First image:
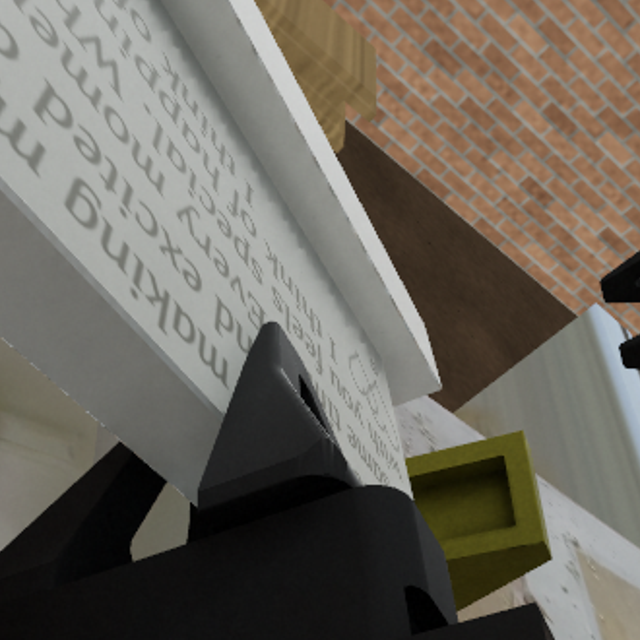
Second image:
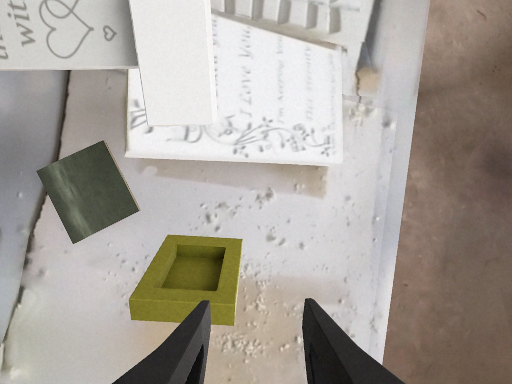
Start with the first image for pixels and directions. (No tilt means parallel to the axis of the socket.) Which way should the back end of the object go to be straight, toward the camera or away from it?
Away from the camera, by 4°.

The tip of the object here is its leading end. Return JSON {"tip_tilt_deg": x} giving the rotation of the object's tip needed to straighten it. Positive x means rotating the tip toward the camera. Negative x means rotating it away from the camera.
{"tip_tilt_deg": 4}

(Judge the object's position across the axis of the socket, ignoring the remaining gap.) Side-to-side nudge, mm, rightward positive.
2.9 mm

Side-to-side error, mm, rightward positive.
-2.9 mm

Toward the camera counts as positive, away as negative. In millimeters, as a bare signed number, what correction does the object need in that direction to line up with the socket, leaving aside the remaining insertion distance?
-1.7

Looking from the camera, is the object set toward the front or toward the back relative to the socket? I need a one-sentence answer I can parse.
It is set toward the front.

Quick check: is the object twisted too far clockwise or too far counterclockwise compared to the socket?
counterclockwise

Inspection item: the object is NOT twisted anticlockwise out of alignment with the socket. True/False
False

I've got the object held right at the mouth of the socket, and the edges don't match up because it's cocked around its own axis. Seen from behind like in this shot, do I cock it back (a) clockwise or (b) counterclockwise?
a
